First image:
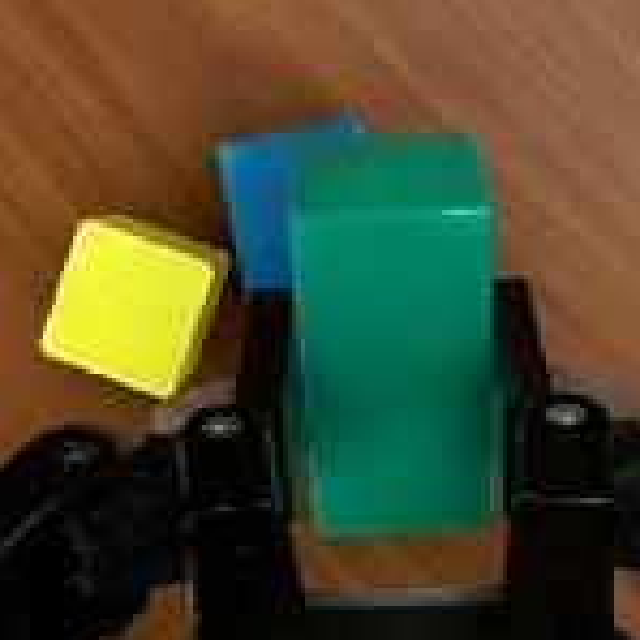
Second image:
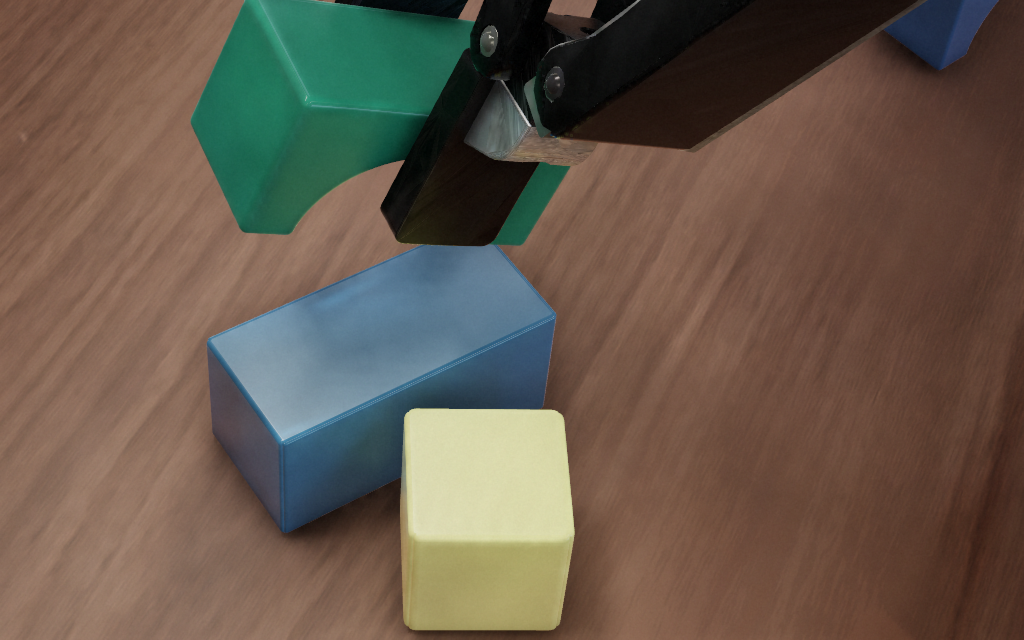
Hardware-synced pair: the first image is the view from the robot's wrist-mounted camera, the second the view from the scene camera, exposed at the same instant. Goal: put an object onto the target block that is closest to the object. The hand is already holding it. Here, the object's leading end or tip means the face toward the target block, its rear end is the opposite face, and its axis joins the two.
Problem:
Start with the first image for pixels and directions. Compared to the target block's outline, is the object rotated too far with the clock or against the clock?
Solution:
with
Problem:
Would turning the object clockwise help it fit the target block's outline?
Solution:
No.
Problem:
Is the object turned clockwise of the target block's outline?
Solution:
Yes.
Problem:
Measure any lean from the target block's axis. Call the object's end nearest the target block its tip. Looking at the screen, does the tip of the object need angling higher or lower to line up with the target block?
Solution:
Lower
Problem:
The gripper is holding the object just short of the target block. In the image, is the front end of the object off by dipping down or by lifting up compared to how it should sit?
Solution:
up
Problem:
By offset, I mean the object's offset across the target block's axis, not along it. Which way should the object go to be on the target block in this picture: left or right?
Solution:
left
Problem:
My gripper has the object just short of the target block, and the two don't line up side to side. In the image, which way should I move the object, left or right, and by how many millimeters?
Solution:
Left, 13.9 mm
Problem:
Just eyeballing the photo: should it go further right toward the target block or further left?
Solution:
It should go further left.
